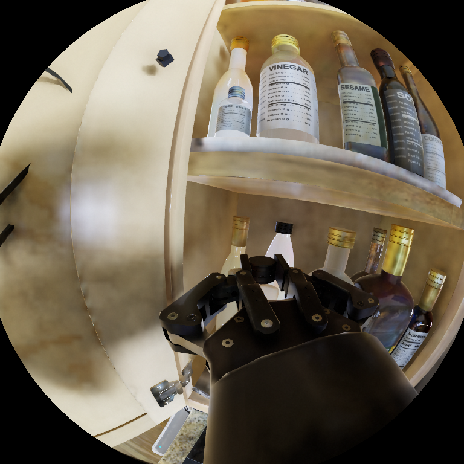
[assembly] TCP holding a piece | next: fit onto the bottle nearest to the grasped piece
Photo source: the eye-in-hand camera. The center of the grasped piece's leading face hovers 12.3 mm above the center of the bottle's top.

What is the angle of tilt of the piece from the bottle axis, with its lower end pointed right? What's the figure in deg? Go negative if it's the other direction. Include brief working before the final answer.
Lower end at (260, 277)
10 mm back along its center line: (261, 268)
If it were straight, that would be at (262, 268)
The difference has a component of 0.9 px left
At about 1.0 px/mm, that's 0.9 / 1.0 = 0.9 mm
Its rear end leans asin(0.9 / 10) = 5° that way, so its lower end points right
Final answer: 5
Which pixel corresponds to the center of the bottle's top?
(267, 289)
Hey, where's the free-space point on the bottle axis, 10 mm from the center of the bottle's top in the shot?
(269, 280)
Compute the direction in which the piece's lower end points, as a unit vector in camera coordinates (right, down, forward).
[0.00, 0.98, 0.18]
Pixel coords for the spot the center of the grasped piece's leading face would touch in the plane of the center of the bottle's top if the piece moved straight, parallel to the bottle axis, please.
(258, 288)
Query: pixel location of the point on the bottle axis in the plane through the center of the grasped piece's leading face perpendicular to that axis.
(269, 278)
